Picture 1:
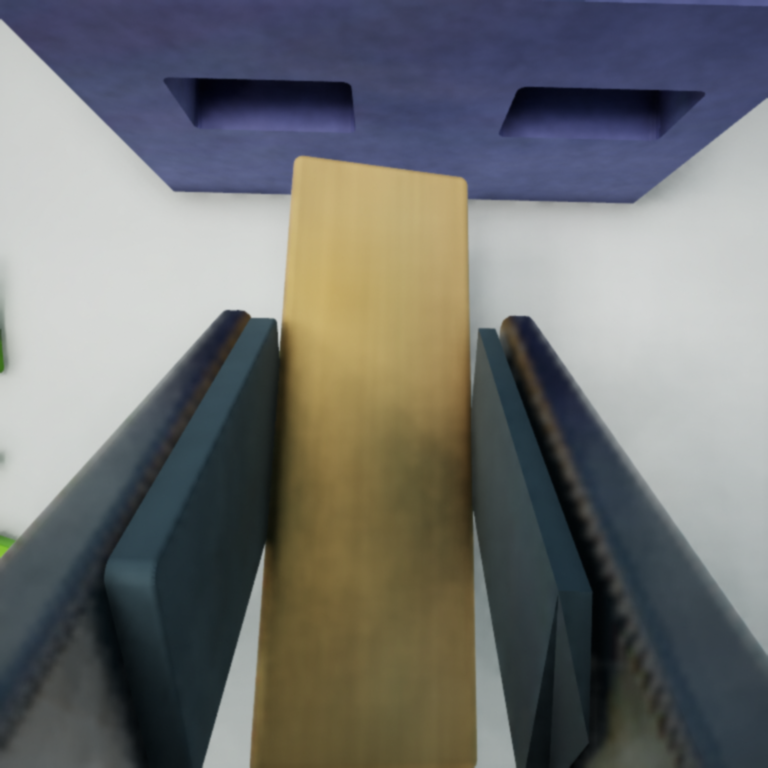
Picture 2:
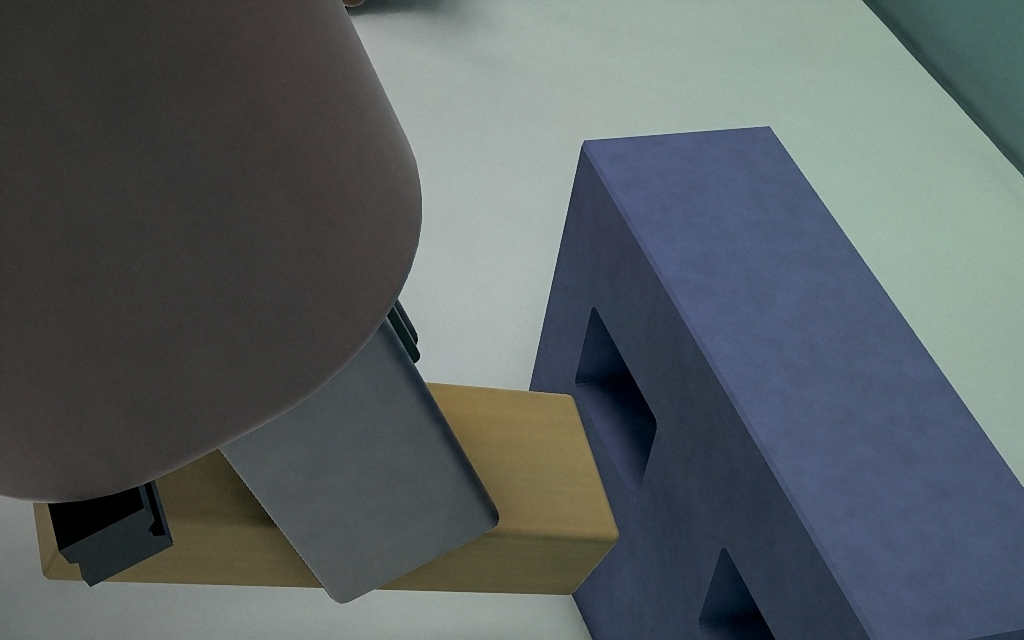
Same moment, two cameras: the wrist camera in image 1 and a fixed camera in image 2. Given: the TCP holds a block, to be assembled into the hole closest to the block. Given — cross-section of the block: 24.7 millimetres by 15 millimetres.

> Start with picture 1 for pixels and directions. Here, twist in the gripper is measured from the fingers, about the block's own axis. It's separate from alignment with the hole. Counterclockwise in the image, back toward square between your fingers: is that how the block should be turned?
Yes

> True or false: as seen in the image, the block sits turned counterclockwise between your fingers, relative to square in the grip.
False

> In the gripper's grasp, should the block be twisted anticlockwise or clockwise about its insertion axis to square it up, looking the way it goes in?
Anticlockwise

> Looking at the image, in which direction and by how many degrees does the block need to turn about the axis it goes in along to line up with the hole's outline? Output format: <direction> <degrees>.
counterclockwise 10.4

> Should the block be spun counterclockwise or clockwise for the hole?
Counterclockwise

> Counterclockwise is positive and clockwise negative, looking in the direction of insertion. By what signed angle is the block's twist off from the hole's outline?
-10.4°

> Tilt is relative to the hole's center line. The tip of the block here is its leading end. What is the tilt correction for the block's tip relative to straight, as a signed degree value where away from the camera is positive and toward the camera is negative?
-14.8°

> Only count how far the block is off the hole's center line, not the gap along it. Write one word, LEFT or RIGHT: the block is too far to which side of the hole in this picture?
RIGHT
